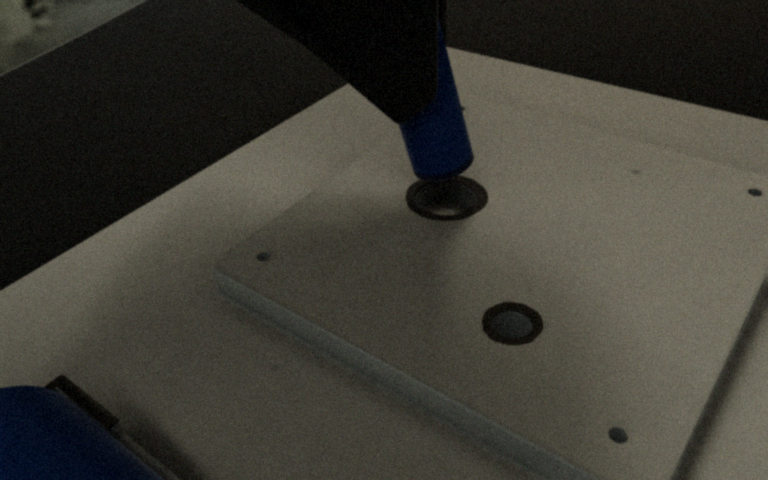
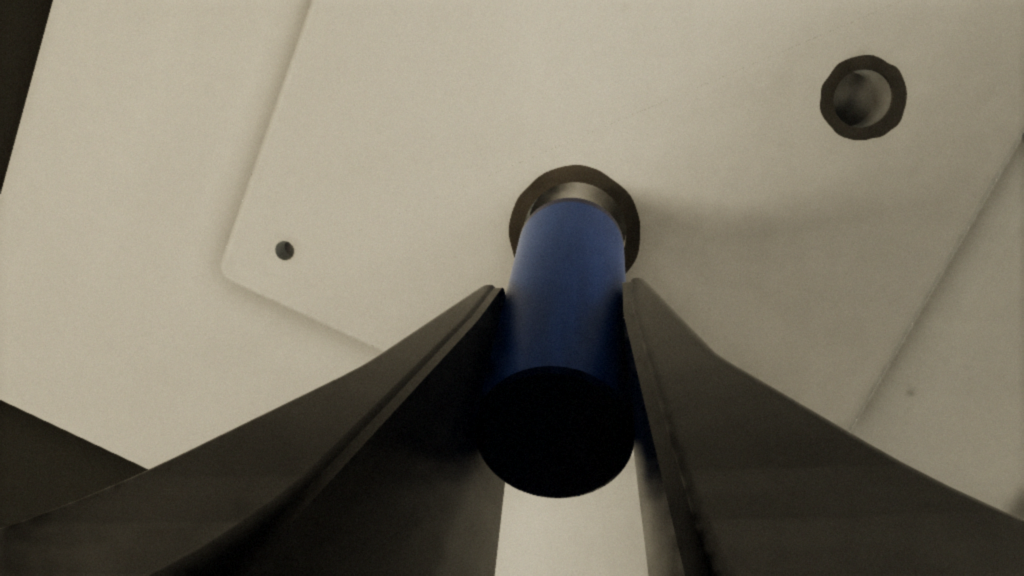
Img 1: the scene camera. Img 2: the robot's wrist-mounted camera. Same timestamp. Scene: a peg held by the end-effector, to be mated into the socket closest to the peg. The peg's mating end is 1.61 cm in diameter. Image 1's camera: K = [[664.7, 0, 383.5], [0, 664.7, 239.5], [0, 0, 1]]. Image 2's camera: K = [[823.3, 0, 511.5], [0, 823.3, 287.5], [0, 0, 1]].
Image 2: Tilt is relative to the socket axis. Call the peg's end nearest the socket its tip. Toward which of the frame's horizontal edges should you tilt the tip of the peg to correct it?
Toward the bottom edge
